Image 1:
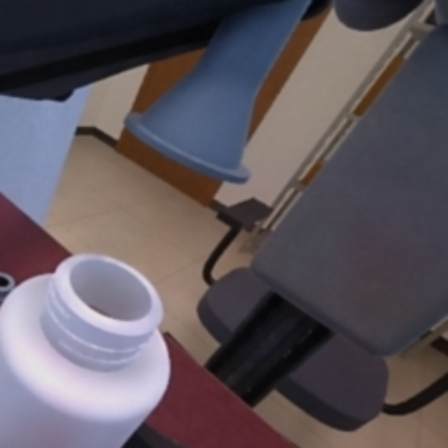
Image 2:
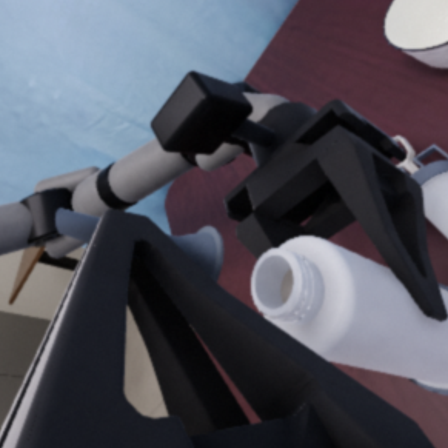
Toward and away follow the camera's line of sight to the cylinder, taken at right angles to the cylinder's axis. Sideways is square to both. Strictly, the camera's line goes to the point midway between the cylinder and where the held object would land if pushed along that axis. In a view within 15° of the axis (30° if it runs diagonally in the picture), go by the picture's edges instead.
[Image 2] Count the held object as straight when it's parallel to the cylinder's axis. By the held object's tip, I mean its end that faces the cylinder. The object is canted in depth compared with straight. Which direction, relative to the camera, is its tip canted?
Toward the camera
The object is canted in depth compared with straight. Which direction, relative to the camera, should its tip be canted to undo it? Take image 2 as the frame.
Away from the camera
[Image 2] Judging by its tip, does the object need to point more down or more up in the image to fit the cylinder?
down
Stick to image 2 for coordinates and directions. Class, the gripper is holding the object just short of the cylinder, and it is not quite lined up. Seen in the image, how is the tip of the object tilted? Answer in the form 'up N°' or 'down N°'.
up 2°
